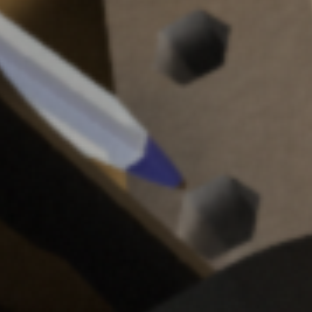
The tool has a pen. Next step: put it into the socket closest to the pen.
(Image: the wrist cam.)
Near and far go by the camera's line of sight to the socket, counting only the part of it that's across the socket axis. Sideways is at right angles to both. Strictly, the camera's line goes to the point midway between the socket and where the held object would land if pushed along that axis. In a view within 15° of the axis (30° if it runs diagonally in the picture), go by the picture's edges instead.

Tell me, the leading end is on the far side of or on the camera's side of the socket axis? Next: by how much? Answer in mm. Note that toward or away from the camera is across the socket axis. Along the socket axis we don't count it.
far side, 3.5 mm
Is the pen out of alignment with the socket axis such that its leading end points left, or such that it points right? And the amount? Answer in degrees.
right, 10°
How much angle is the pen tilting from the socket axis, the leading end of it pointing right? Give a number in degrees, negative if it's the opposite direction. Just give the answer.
10
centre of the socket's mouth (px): (217, 216)
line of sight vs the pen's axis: 37°
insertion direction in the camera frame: [0.40, 0.53, 0.75]
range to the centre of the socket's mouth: 21.9 cm
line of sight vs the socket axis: 35°
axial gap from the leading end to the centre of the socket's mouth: 4.3 mm
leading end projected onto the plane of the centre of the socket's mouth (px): (197, 202)
